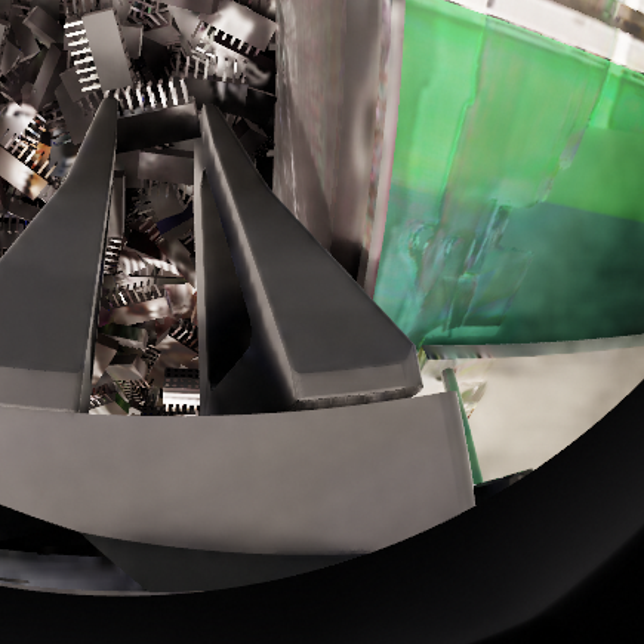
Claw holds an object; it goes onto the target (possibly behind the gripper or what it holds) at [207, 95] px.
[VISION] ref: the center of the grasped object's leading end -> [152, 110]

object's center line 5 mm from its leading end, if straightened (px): [150, 117]

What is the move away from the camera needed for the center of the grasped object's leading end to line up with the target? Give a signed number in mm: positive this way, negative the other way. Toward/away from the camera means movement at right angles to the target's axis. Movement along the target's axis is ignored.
0.9

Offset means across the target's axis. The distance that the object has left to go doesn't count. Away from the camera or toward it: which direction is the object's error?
Toward the camera.
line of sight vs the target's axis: 18 degrees

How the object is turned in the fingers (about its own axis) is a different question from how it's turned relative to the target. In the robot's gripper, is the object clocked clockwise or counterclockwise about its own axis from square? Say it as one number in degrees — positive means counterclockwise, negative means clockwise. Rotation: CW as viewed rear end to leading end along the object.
19

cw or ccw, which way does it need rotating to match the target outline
cw

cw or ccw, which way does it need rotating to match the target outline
cw
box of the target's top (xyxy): [167, 75, 248, 115]
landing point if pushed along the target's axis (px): [158, 86]
